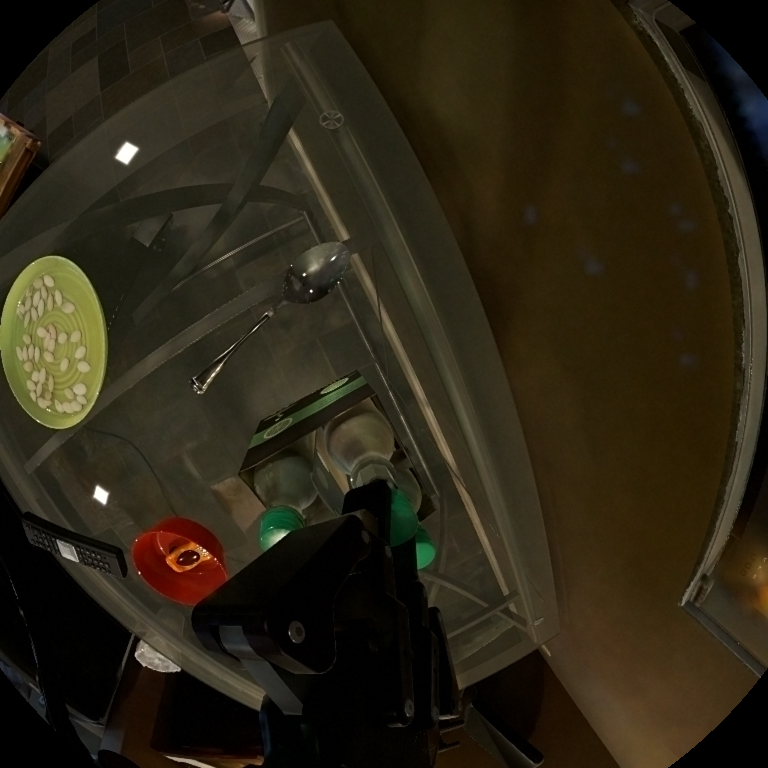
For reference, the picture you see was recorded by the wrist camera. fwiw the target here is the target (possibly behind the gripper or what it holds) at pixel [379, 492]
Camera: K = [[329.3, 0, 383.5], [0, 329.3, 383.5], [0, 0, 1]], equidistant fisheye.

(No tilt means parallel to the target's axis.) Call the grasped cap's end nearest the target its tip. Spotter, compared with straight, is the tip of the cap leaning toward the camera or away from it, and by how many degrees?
Toward the camera, 3.8°
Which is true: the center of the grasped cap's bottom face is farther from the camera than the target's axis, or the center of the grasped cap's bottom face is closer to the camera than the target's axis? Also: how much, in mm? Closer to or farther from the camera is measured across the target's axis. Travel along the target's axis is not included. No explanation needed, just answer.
4.8 mm farther
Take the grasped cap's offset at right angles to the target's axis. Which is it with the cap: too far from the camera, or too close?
Too far from the camera, 4.8 mm.
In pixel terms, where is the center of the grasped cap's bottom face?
x=385, y=508
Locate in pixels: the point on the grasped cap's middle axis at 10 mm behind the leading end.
x=390, y=520
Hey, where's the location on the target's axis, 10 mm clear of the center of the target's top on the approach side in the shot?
x=383, y=502
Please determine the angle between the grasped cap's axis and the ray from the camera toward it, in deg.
41.0
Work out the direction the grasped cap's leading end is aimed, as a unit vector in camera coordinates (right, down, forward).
[-0.22, -0.30, 0.93]
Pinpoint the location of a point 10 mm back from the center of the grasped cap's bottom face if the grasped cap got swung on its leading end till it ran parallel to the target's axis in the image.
x=390, y=519
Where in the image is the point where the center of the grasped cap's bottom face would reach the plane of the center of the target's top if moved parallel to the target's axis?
x=382, y=499
